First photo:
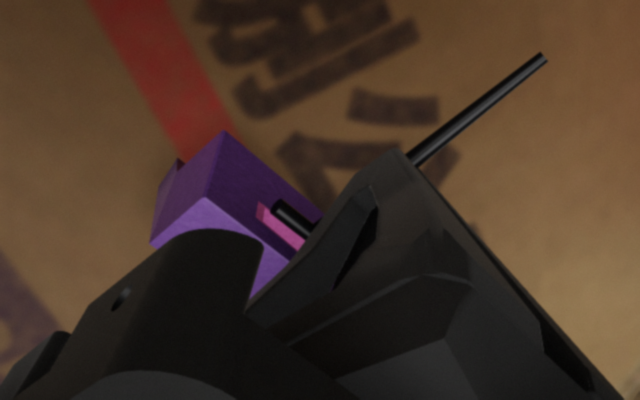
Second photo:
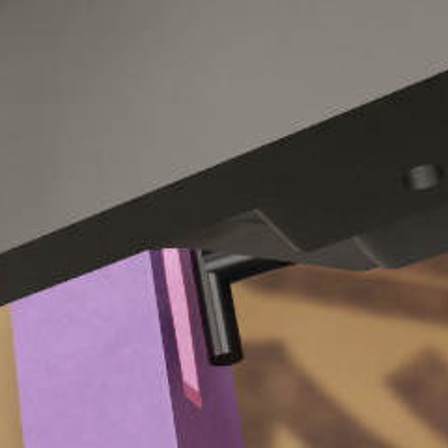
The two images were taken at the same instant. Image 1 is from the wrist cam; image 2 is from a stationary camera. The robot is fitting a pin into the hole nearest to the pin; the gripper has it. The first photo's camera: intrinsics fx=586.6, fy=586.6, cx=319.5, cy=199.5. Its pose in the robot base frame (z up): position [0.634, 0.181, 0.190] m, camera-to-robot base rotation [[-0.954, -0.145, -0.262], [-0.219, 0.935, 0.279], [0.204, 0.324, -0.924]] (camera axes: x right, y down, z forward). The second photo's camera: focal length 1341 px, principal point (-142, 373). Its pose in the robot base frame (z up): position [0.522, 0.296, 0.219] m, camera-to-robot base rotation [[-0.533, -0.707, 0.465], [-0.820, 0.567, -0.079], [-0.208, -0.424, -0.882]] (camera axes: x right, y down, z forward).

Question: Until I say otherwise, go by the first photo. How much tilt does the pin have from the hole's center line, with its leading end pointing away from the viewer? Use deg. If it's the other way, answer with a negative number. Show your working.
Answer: If it were straight, the pin would be seen about 62° from end-on
It's seen about 63° from end-on
Its tail end leans 63 - 62 = 1° away from the viewer, so its leading end points toward the viewer
Answer: -1

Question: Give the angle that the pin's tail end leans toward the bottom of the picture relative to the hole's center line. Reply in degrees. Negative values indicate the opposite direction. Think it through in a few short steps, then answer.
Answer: Leading end at (308, 241)
50 mm back along its center line: (460, 122)
If it were straight, that would be at (464, 128)
The difference has a component of 7.3 px toward the top of the picture
At about 4.34 px/mm, that's 7.3 / 4.34 = 1.7 mm
Its tail end leans asin(1.7 / 50) = 2° that way, so its leading end points toward the bottom of the picture
Answer: -2

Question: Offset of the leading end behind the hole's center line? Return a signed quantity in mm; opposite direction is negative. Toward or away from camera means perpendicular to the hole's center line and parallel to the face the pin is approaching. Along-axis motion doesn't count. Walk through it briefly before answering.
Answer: The first photo: leading end at (308, 241), hole at (303, 245)
The second photo: leading end at (192, 272), hole at (176, 290)
Let g be the gap along the axis, d the offset away from the first photo's camera, and s the offset downward in the first photo
s ≈ 0.0 mm
In the first photo it looks 1.7 mm out along the axis: 0.88 g + 0.48 d = 1.7
In the second photo it looks -1.8 mm across the axis (down is positive): 0.83 d + 0.55 s = -1.8
Solving: g = 3.1 mm, d = -2.2 mm
Answer: -2.2
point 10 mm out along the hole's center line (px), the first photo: (330, 226)
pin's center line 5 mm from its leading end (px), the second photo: (227, 262)
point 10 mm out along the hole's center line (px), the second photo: (245, 271)
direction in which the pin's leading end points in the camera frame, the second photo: [-0.86, 0.25, 0.45]
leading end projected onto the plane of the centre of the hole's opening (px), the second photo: (171, 279)
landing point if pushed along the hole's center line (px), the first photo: (300, 248)
